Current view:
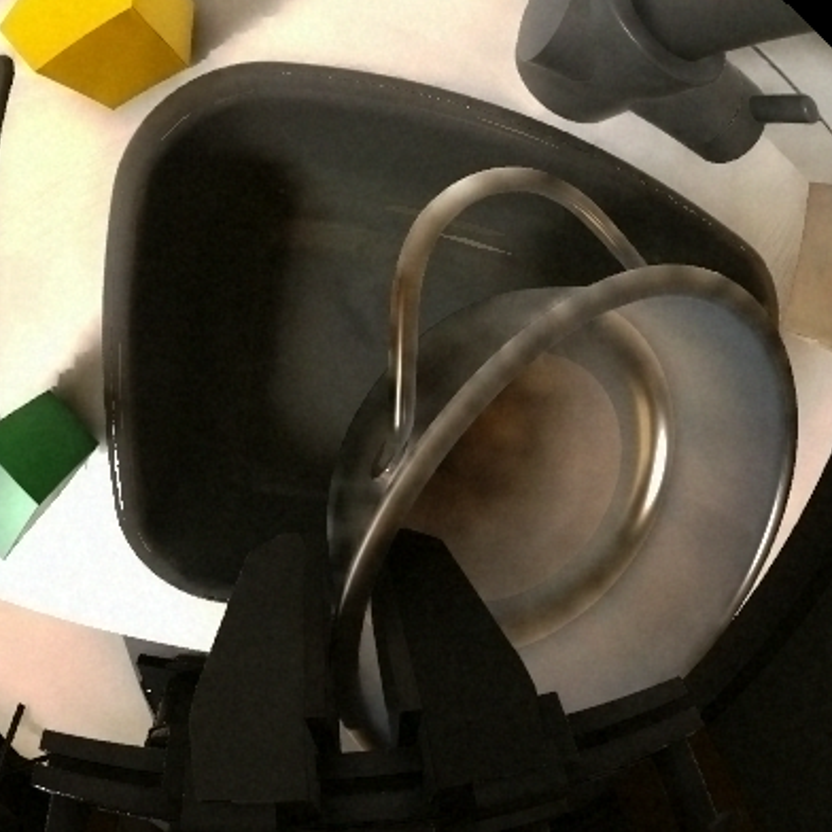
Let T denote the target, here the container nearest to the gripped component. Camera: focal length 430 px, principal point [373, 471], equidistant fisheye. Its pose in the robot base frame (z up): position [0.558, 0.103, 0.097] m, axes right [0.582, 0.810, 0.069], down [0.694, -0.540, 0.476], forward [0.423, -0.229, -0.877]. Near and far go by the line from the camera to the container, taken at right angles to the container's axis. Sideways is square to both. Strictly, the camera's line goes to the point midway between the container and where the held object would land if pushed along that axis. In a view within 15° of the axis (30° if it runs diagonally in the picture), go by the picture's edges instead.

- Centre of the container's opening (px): [495, 422]
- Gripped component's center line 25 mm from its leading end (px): [569, 533]
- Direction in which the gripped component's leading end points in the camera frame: [-0.22, -0.38, 0.90]
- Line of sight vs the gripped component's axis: 41°
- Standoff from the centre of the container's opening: 16 mm
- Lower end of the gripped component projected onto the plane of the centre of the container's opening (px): [502, 465]
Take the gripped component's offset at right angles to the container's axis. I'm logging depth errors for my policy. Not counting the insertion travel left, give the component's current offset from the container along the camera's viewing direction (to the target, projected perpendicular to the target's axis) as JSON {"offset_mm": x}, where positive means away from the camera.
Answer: {"offset_mm": 14}
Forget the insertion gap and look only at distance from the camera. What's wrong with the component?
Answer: Too far from the camera.
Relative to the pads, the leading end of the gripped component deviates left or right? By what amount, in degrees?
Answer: 8° left
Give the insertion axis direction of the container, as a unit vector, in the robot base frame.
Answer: [0.00, 0.00, -1.00]
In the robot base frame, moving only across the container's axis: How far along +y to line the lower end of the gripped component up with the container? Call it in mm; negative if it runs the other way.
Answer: 5
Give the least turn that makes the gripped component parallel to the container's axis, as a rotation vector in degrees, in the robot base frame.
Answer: [10, -1, 0]
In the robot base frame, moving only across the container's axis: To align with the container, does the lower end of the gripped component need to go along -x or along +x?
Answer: -x
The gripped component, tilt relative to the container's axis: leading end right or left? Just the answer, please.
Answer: Left
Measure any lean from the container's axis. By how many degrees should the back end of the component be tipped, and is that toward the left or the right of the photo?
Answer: 10°, toward the left.
